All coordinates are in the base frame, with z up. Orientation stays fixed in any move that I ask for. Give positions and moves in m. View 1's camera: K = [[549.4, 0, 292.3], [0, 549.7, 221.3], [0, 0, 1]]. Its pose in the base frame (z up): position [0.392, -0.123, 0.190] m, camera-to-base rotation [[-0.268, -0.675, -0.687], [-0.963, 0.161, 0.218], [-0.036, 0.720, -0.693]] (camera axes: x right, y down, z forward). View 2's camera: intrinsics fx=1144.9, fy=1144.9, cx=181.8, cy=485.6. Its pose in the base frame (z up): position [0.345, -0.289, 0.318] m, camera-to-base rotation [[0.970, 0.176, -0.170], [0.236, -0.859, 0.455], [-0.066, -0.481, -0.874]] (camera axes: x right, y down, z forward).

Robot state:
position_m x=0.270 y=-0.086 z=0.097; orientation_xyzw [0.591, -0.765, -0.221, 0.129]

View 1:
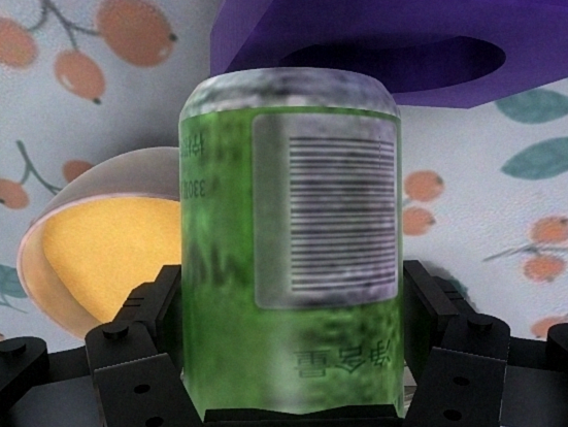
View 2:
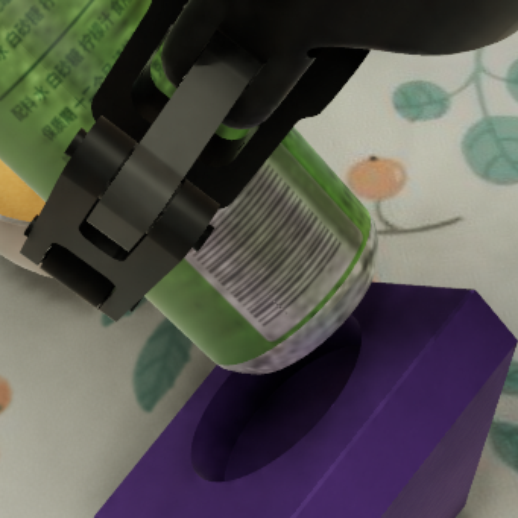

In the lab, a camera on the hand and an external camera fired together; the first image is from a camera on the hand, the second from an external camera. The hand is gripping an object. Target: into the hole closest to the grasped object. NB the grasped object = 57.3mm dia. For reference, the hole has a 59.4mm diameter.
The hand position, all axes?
x=0.270 y=-0.086 z=0.097
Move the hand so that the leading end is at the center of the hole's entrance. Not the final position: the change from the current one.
x=-0.005 y=-0.025 z=-0.007
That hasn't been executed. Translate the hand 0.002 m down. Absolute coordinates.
x=0.270 y=-0.086 z=0.095
